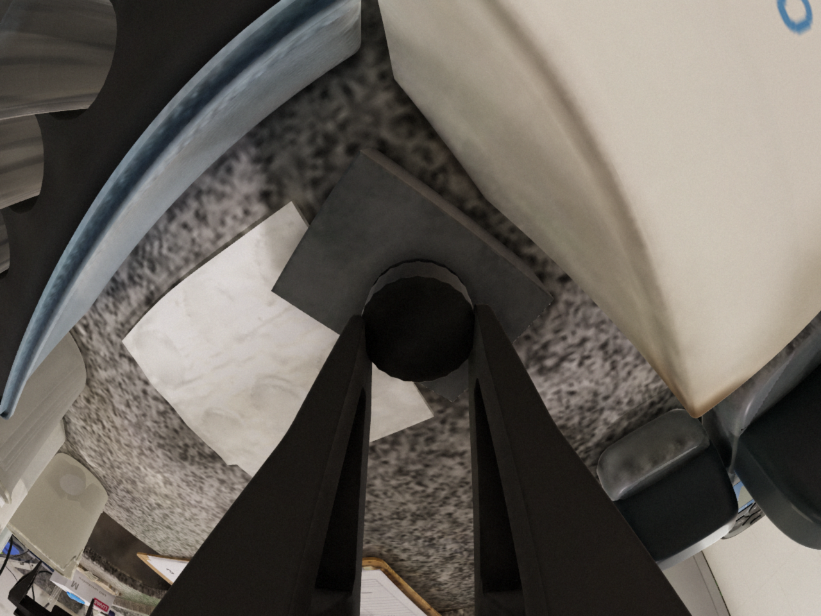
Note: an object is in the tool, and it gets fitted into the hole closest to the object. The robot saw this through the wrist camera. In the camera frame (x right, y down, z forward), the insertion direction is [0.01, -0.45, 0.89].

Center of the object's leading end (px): (418, 310)
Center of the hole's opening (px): (418, 305)
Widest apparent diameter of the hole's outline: 100 px
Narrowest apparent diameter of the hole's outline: 89 px
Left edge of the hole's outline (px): (368, 306)
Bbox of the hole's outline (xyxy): [368, 258, 468, 348]
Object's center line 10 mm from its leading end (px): (418, 328)
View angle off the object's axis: 23 degrees
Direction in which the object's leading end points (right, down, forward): [0.02, -0.39, 0.92]
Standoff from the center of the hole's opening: 11 mm
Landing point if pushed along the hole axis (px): (418, 292)
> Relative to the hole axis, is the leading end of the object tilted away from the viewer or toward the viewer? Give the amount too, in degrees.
Away, 4 degrees
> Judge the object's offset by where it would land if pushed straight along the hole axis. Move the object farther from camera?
Yes
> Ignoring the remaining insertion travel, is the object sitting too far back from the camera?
No.
